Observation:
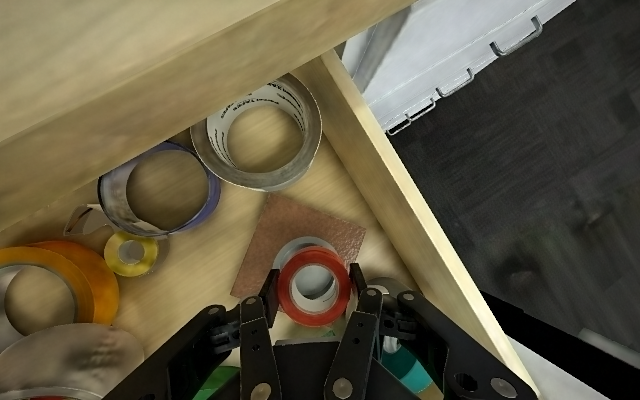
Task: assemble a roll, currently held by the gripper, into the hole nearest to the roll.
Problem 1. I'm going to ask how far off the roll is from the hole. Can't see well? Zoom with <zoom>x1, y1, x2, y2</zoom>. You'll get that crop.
<zoom>260, 200, 390, 330</zoom>
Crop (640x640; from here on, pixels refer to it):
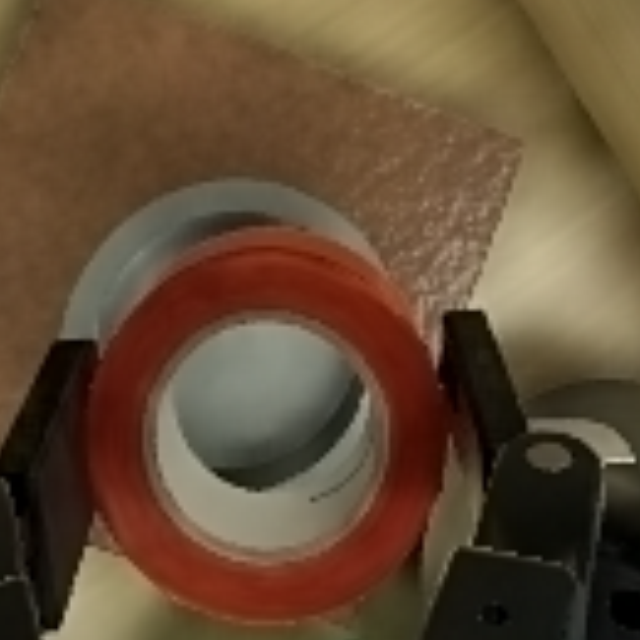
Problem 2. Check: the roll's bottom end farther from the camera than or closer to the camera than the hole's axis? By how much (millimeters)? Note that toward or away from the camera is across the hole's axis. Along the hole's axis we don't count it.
2.7 mm closer
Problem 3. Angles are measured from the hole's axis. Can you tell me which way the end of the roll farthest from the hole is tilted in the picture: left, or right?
Left
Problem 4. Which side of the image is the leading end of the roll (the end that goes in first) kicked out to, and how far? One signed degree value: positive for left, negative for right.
-7°
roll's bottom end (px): (271, 391)
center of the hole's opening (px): (233, 352)
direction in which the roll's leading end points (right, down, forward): [0.02, 0.05, 1.00]
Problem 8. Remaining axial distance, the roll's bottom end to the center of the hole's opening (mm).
Unclear from this far: probably 22 to 44 mm. A closer look would help.
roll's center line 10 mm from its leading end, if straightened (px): (276, 414)
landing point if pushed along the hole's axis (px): (256, 332)
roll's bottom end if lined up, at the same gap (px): (243, 415)
